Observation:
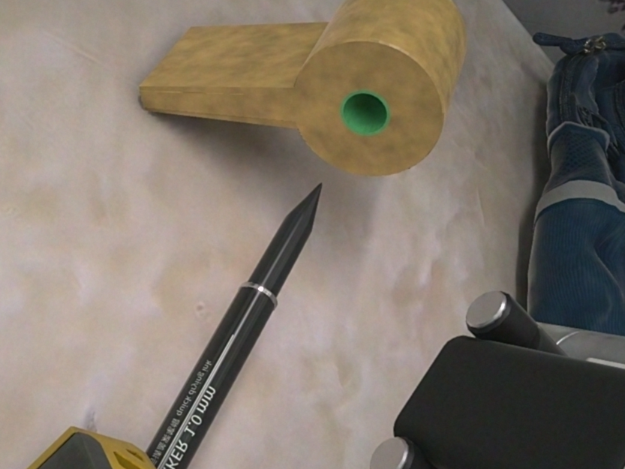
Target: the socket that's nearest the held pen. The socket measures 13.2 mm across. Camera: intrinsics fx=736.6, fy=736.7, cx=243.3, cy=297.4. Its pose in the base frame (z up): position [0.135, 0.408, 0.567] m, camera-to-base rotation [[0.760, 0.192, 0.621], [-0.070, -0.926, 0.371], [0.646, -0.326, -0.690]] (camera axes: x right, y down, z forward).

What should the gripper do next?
Swing the held pen's tail end 3 deg to the right and 15 deg toward the viewer, pivoting on its leading end. Move the held pen 2.9 mm to the right and 7.7 mm toward the viewer. Then push it straight in.
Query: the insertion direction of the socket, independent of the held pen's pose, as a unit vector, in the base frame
[0.53, 0.85, 0.00]
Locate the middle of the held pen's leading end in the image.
[321, 182]
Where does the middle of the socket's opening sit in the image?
[364, 113]
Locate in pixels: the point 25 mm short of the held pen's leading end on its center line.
[283, 250]
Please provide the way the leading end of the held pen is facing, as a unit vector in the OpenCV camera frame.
[0.45, -0.79, 0.42]
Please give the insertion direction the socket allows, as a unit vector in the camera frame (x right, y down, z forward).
[0.34, -0.68, 0.64]
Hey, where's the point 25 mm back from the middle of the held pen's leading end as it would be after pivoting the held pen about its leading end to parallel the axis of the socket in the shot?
[295, 238]
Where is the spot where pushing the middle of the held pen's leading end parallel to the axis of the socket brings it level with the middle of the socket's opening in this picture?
[347, 129]
